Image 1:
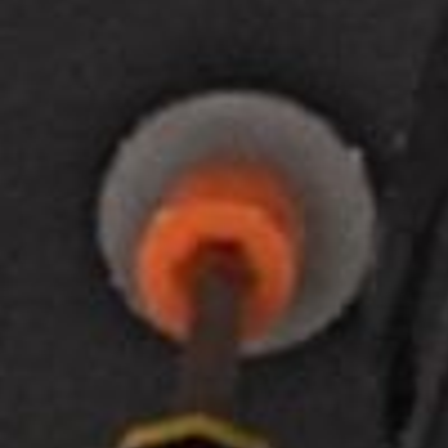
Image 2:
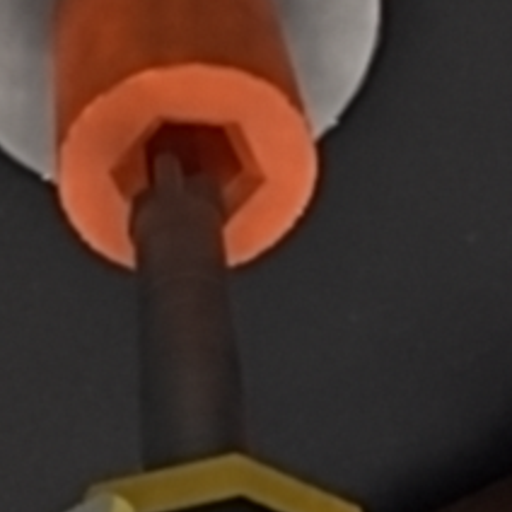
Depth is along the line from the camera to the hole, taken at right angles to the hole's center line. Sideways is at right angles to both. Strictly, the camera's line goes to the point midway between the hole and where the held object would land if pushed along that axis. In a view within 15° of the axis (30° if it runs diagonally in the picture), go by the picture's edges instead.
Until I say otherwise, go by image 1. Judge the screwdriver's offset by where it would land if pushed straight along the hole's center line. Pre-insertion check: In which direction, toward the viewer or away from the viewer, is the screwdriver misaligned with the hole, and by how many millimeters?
Toward the viewer, 0.7 mm
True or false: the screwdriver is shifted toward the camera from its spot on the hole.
True
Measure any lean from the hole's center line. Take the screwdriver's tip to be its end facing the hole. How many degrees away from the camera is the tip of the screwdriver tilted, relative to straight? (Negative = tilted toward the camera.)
-8°
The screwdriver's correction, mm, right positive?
-1.3 mm
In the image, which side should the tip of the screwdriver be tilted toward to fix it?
Right
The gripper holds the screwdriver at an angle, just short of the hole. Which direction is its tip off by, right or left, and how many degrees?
Left, 7 degrees
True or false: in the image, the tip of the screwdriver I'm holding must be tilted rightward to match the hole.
True
